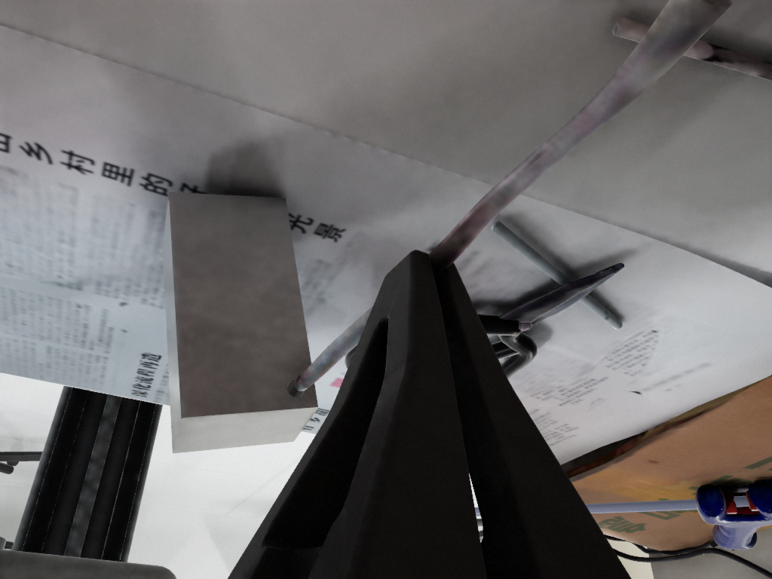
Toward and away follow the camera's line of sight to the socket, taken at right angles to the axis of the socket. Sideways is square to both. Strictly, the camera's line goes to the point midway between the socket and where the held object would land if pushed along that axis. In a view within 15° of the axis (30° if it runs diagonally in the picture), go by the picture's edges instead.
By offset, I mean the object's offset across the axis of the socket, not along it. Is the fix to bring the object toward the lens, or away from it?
Away from the lens, 0.8 mm.
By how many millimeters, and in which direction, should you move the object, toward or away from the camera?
0.8 mm away from the camera
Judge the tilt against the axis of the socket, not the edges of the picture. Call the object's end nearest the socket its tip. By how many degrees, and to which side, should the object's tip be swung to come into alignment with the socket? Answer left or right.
7 degrees, right
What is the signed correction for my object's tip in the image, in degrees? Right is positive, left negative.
7°
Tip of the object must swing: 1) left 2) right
2
